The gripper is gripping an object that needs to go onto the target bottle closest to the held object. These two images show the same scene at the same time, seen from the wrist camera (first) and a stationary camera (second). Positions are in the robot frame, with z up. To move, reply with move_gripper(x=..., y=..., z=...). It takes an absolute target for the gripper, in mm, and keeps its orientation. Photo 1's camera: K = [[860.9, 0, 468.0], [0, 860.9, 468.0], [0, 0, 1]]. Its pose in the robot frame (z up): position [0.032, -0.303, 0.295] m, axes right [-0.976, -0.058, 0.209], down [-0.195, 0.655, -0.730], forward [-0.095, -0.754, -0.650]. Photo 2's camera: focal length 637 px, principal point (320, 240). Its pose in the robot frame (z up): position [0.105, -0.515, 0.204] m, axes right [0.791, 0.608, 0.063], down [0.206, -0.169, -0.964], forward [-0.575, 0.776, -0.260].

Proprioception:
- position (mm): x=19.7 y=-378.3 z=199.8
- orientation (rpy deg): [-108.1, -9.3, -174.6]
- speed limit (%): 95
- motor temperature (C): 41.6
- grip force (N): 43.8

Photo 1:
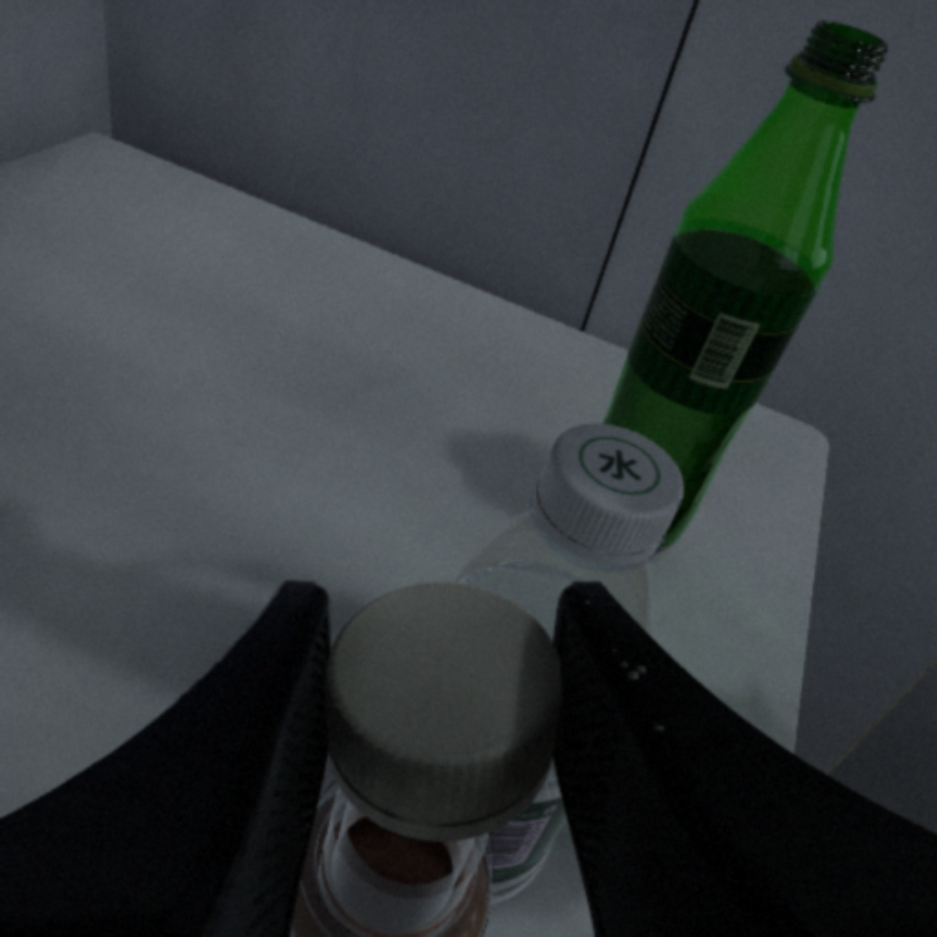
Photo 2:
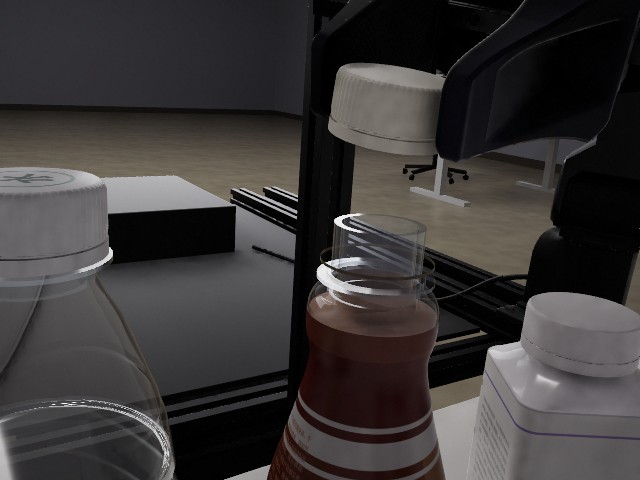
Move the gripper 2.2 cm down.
move_gripper(x=19.7, y=-378.3, z=177.8)

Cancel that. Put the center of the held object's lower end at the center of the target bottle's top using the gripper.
move_gripper(x=19.8, y=-378.1, z=175.9)
